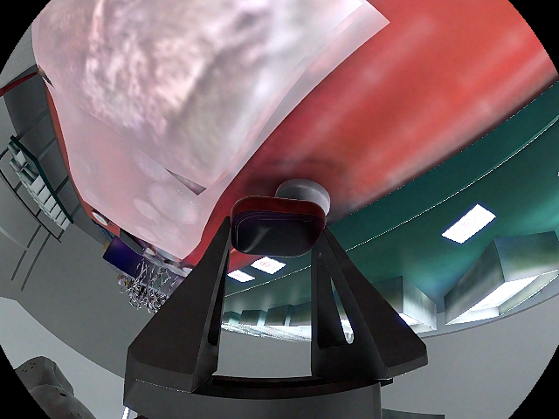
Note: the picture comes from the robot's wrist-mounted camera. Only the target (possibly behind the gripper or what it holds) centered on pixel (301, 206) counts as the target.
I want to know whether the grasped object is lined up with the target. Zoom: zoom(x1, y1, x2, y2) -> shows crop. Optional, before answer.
zoom(220, 110, 390, 280)
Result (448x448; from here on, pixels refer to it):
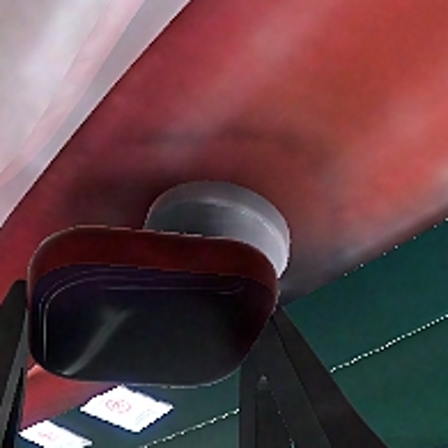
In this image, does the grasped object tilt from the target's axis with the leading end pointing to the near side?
no
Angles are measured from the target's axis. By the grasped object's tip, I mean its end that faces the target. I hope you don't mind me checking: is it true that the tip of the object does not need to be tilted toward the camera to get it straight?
No
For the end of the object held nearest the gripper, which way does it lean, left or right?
right
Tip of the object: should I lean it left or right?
Right.
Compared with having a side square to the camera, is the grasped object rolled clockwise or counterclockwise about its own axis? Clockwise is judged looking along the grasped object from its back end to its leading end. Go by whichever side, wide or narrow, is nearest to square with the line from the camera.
clockwise
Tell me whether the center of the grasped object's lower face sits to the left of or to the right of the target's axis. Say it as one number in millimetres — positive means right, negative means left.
-11
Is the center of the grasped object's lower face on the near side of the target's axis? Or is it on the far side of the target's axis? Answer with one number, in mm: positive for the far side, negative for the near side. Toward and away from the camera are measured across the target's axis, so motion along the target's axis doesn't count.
2
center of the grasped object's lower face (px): [145, 289]
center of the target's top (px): [213, 253]
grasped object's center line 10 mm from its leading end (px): [146, 334]
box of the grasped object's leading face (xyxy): [39, 214, 274, 344]
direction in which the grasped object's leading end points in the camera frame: [-0.04, -0.77, 0.64]
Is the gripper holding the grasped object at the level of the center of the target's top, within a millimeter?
no
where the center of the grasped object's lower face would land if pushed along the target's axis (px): [158, 245]
